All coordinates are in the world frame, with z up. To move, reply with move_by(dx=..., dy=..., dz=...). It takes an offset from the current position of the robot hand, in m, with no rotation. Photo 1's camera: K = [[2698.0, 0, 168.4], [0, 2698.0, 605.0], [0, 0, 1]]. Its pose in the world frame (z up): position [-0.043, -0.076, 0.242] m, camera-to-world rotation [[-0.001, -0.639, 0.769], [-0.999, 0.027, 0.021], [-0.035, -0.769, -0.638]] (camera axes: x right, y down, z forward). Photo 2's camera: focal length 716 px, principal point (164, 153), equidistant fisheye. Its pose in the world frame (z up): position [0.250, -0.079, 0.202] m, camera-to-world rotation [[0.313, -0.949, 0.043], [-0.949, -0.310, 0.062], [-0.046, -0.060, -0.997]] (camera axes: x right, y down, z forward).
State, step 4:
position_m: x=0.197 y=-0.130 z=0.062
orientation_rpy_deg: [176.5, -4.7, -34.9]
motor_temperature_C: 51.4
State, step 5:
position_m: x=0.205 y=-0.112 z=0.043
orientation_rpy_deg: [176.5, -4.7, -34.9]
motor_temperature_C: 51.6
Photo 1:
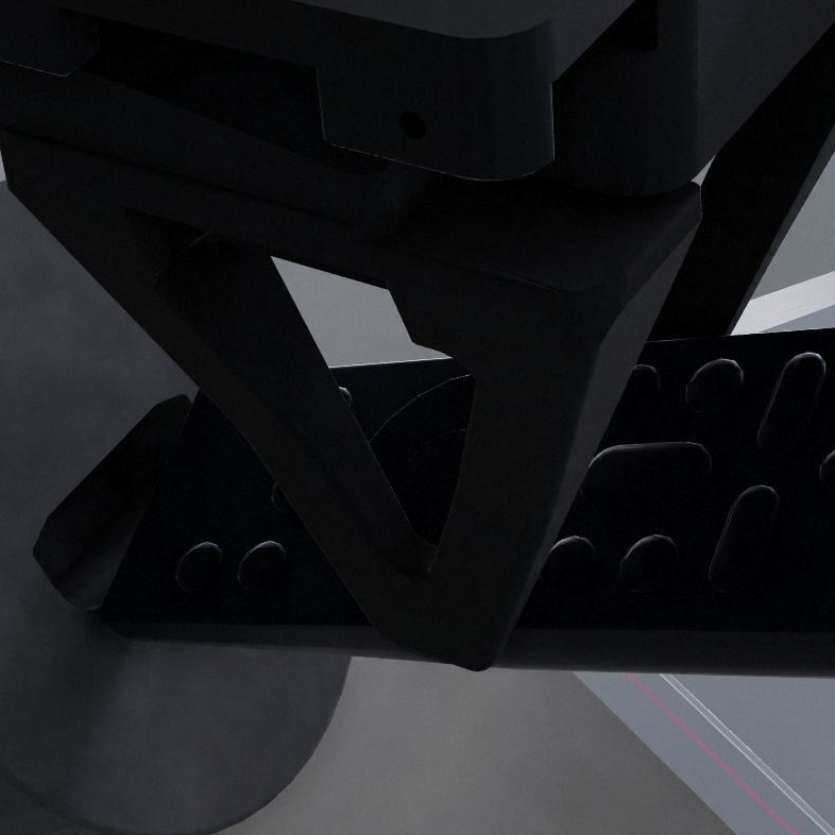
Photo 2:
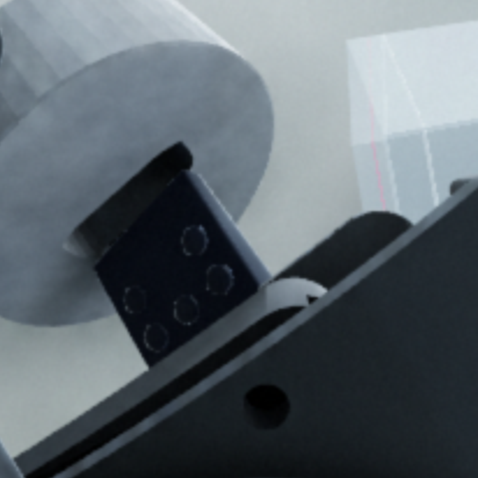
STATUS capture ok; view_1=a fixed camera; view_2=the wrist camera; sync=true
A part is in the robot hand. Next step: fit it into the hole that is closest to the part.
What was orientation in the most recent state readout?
[176.5, -4.7, -34.9]
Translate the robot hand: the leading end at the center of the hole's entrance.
move_by(dx=0.003, dy=0.005, dz=0.000)
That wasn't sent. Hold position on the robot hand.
move_by(dx=0.000, dy=0.000, dz=0.000)
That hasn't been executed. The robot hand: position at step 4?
x=0.197 y=-0.130 z=0.062
